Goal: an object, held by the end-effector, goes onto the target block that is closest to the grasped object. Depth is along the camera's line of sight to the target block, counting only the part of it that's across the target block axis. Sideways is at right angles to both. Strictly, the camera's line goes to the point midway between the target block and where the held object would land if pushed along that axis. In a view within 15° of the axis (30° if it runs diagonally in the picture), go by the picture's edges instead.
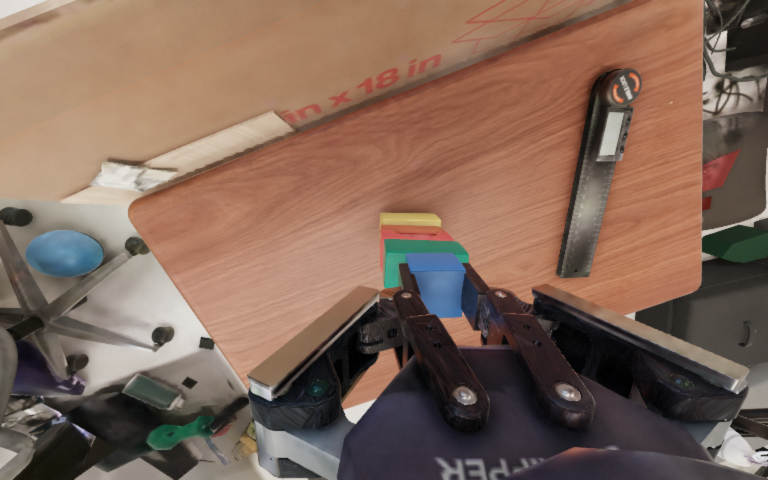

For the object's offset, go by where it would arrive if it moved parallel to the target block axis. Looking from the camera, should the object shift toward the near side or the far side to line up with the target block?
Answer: Far side
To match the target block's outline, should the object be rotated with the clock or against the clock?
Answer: with
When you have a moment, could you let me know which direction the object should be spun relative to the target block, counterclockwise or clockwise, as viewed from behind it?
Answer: Clockwise
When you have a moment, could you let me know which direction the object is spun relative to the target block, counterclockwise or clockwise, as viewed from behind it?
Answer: Counterclockwise
